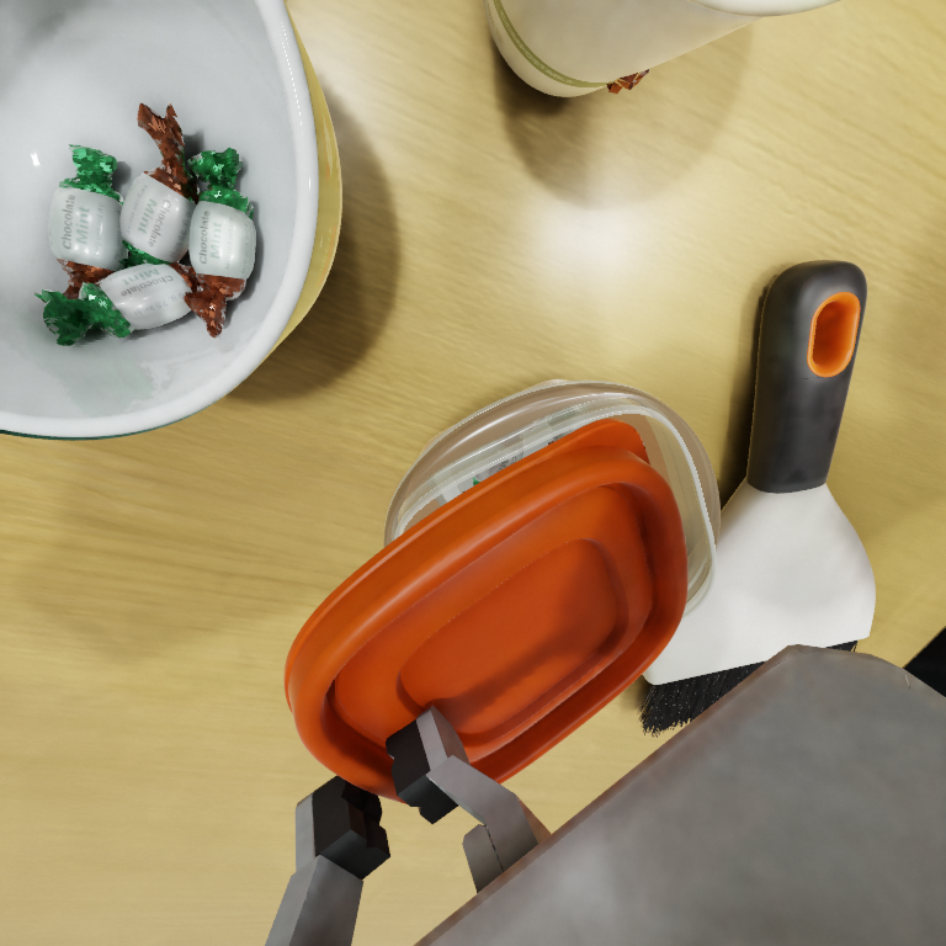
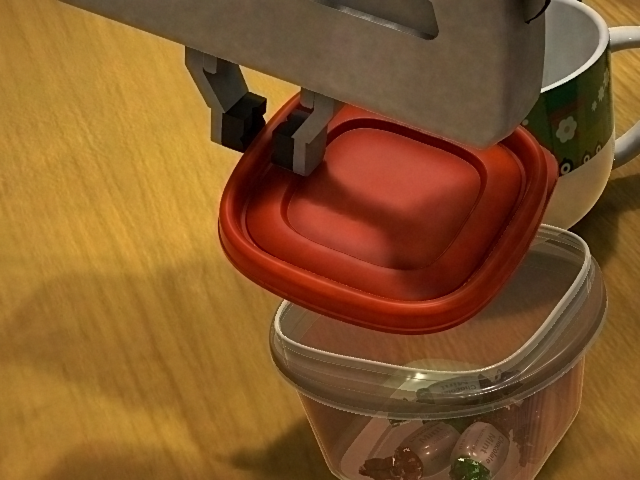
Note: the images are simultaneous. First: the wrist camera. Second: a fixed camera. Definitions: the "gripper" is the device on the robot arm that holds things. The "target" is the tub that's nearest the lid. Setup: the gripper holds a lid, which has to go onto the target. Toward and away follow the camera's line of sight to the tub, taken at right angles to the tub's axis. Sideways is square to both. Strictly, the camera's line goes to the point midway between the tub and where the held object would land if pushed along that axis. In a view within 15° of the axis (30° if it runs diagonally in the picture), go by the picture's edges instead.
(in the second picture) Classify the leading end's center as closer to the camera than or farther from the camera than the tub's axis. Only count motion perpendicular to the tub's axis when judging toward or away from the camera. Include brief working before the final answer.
The second picture: leading end at [391, 204], tub at [432, 285]
The first picture: leading end at [517, 625], tub at [568, 571]
Let g be the gap along the axis, d the offset away from the second picture's camera, and s the offset to the right in the second picture
s ≈ -10.8 mm
In the second picture it looks 32.4 mm out along the axis: 0.85 g + 0.53 d = 32.4
In the first picture it looks 8.0 mm out along the axis: 0.69 g - 0.62 d - 0.38 s = 8.0
Solving: g = 24.8 mm, d = 21.3 mm
Answer: Farther
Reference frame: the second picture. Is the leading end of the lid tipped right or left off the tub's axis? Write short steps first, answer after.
Leading end at [391, 204]
10 mm back along its center line: [391, 186]
If it were straight, that would be at [387, 182]
The difference has a component of 2.9 px right
At about 2.67 px/mm, that's 2.9 / 2.67 = 1.1 mm
Its rear end leans asin(1.1 / 10) = 6° that way, so its leading end points left
Answer: Left
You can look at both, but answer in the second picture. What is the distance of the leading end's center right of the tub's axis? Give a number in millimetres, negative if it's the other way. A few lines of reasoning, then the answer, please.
Leading end at [391, 204], tub at [432, 285]
Gap along the axis ≈ 24.8 mm
Pushed straight on, it lands at [400, 260]
Its miss has a component of 28.5 px left
Scale that way ≈ 2.64 px/mm
Offset = 28.5 / 2.64 = 10.8 mm
Answer: -10.8
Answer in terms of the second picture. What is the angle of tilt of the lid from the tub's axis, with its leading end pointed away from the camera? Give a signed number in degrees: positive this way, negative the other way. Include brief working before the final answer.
If it were straight, the lid would be seen about 60° from end-on
It's seen about 42° from end-on
Its rear end leans 60 - 42 = 18° closer to the camera, so its leading end points farther from the camera
Answer: 18
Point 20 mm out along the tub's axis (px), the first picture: [588, 612]
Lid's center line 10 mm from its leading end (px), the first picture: [535, 651]
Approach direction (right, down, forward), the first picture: [-0.13, -0.45, 0.88]
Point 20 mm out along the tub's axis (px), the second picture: [425, 240]
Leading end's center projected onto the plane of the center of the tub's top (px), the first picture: [501, 571]
